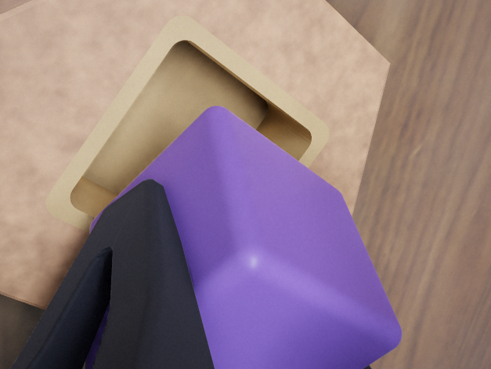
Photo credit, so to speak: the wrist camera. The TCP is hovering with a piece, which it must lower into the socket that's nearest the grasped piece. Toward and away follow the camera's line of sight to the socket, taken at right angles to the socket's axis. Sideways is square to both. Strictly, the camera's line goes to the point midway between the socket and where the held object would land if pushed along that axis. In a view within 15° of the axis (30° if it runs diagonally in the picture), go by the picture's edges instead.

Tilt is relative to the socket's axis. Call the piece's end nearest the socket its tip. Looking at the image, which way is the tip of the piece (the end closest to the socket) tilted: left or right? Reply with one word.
right

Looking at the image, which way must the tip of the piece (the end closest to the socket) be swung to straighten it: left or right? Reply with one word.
left

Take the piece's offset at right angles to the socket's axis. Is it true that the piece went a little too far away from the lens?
Yes

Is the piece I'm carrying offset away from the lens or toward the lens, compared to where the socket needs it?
It's offset away from the lens.

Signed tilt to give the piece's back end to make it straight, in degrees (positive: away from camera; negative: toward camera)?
-5.8°
